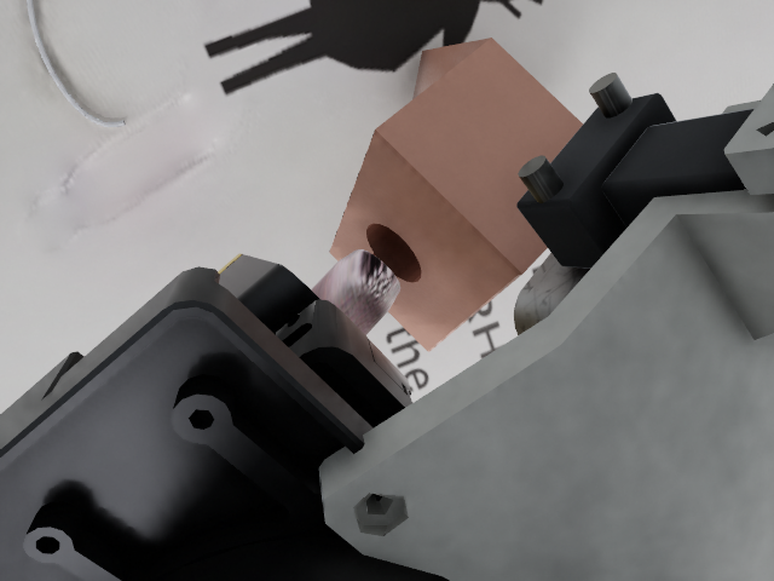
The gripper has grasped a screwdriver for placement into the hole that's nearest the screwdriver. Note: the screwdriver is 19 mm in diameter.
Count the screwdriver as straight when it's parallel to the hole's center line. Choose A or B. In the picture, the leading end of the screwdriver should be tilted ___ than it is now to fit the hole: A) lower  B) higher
A
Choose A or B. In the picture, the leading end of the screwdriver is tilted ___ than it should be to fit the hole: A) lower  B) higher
B
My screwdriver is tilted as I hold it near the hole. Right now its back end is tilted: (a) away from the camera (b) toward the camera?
a
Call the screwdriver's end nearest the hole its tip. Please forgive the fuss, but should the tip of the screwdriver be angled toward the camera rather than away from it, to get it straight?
No
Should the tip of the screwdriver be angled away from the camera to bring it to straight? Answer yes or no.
yes
